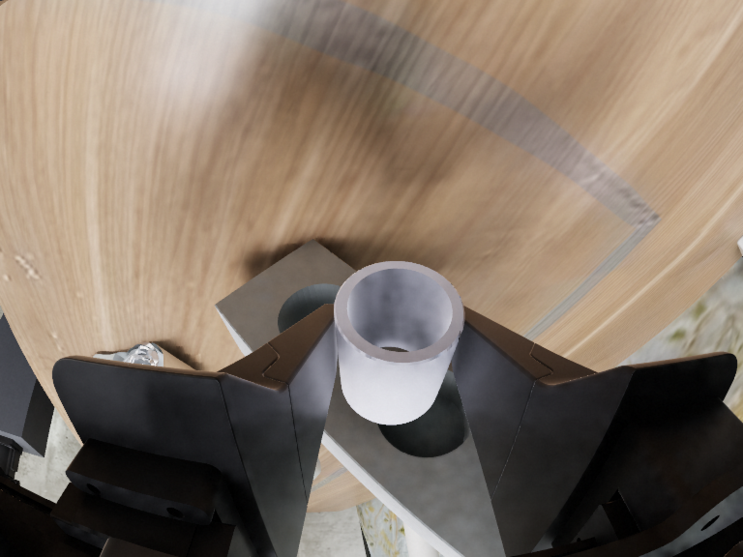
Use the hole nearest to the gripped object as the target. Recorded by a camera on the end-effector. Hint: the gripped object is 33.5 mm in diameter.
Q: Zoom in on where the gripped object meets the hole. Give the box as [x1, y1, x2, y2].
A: [210, 200, 510, 500]
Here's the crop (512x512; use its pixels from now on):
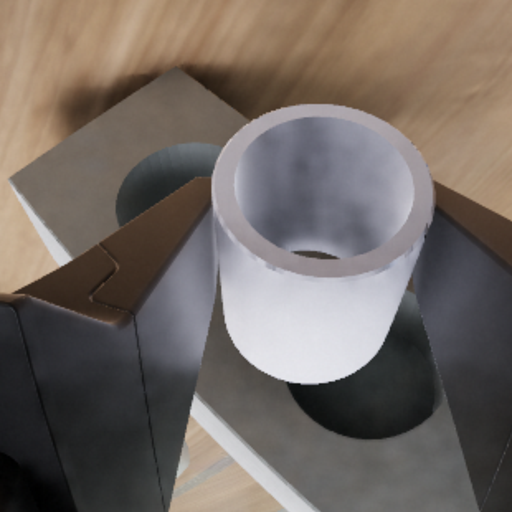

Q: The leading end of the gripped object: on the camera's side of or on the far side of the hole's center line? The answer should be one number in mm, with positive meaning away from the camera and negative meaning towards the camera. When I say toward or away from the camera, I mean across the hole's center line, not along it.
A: +1.6

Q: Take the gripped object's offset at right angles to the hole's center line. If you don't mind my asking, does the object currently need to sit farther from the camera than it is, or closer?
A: closer

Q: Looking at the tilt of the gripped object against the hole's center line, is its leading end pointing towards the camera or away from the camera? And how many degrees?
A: towards, 1 deg

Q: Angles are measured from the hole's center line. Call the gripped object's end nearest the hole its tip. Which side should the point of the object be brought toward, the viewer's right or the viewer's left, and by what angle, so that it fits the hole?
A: The viewer's right, 3°

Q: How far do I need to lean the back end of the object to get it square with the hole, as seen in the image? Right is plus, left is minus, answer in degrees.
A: -3°
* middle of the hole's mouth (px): (369, 356)
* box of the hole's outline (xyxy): [282, 281, 454, 439]
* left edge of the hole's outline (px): (283, 345)
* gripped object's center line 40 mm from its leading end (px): (324, 184)
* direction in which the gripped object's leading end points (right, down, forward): [-0.02, 0.67, 0.74]
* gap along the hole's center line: 18.9 mm
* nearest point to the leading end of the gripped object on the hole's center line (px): (378, 322)
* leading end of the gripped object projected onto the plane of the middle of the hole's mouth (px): (307, 342)
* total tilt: 3 deg
